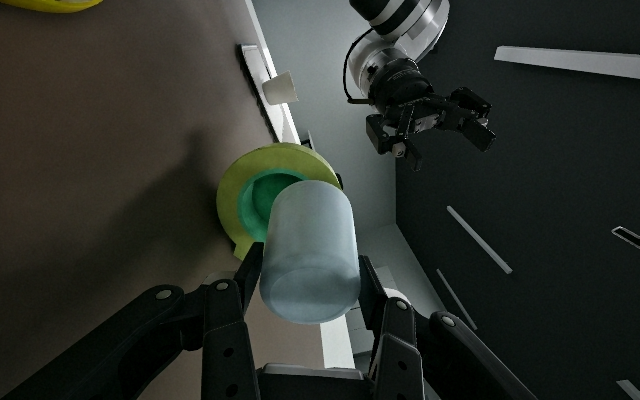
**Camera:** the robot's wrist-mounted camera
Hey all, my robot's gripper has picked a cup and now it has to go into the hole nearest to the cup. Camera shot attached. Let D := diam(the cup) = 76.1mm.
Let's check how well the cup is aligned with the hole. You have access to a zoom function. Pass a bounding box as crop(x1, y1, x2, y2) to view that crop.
crop(200, 130, 430, 360)
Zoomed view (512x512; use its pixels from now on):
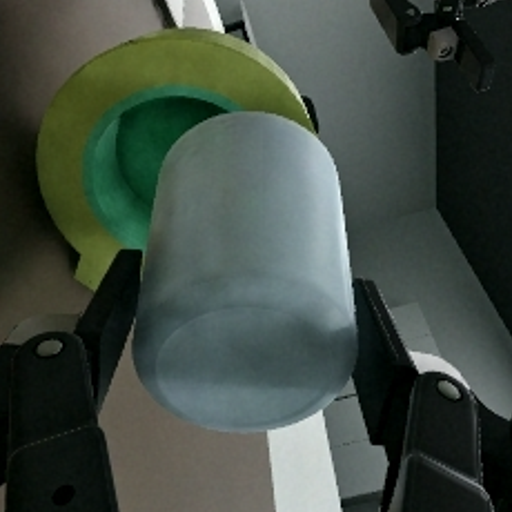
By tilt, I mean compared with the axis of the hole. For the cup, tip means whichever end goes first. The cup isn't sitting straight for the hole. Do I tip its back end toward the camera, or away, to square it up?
Toward
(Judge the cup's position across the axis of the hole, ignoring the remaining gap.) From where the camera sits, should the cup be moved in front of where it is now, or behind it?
behind
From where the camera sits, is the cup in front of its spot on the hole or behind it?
in front
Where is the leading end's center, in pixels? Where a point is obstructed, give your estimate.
[248, 195]
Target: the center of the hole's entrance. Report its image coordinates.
[182, 182]
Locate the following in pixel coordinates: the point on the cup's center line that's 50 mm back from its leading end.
[247, 279]
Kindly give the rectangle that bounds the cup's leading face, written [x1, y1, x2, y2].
[158, 110, 338, 265]
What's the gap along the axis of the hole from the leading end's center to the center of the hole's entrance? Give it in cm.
1.50 cm
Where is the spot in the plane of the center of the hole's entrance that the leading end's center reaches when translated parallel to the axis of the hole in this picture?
[249, 180]
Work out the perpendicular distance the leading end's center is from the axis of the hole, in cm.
3.04 cm
